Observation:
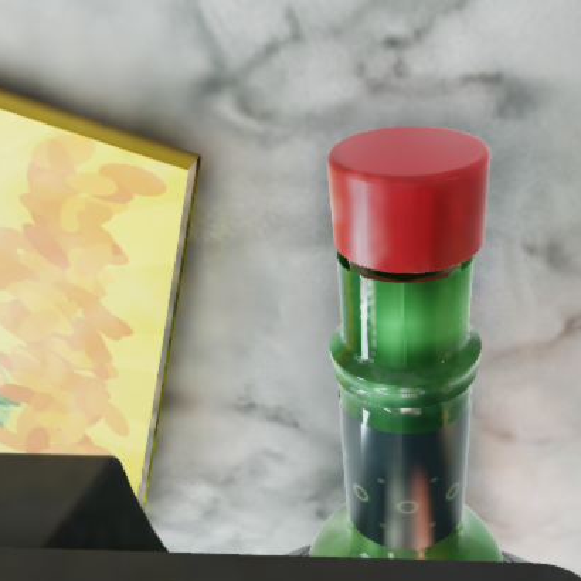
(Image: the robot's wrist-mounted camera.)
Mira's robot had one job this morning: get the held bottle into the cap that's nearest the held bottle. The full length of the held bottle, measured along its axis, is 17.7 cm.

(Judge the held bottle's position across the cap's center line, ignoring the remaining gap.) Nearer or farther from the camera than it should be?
farther

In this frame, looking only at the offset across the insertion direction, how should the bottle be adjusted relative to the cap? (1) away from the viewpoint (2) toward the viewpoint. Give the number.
2

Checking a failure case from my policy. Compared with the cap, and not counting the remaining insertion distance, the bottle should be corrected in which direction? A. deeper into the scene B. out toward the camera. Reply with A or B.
B

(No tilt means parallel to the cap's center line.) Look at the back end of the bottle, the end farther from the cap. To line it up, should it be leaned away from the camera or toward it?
Away

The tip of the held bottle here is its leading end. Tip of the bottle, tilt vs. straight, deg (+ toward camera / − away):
-4.2°
